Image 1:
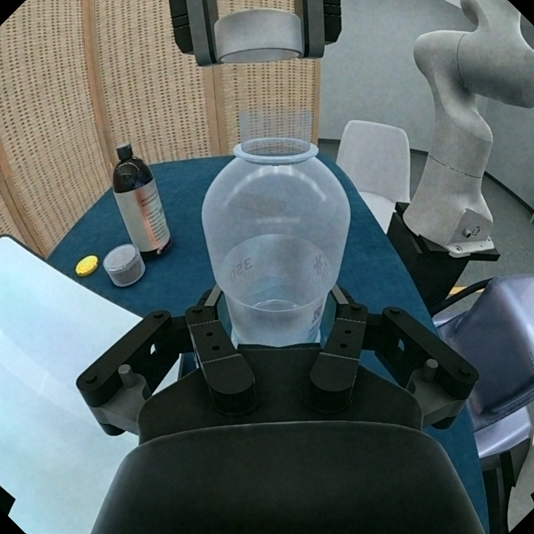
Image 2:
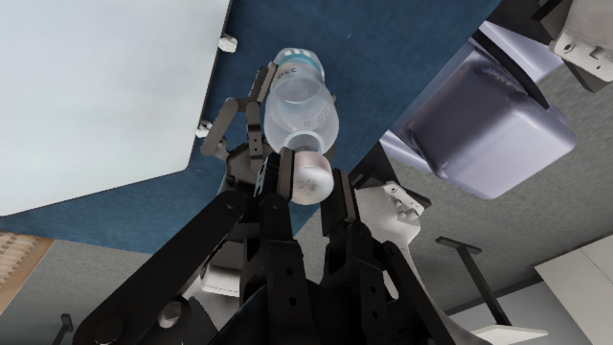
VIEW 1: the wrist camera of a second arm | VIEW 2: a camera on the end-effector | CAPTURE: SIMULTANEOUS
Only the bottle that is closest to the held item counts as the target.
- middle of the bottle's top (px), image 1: [275, 146]
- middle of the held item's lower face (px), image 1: [259, 56]
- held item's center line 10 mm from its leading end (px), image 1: [258, 32]
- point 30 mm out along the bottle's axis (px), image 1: [274, 65]
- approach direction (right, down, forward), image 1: [0.02, 0.73, 0.68]
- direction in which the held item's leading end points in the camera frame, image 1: [0.07, 0.78, 0.62]
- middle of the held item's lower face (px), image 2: [306, 171]
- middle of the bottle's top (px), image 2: [303, 148]
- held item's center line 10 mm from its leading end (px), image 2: [307, 181]
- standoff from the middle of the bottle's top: 34.3 mm
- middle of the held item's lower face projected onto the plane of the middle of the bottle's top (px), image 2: [303, 138]
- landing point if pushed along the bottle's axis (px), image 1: [262, 141]
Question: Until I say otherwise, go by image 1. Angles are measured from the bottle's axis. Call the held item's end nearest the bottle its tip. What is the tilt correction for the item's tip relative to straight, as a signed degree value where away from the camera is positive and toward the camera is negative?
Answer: +5°
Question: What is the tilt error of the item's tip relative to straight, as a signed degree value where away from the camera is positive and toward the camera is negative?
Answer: -5°
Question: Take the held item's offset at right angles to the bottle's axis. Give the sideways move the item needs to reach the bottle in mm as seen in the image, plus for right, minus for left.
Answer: +4.8 mm
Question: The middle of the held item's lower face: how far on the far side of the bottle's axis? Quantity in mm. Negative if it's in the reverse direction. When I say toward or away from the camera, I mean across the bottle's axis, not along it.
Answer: 7.6
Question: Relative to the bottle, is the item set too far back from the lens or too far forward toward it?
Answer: Too far back from the lens, 7.6 mm.
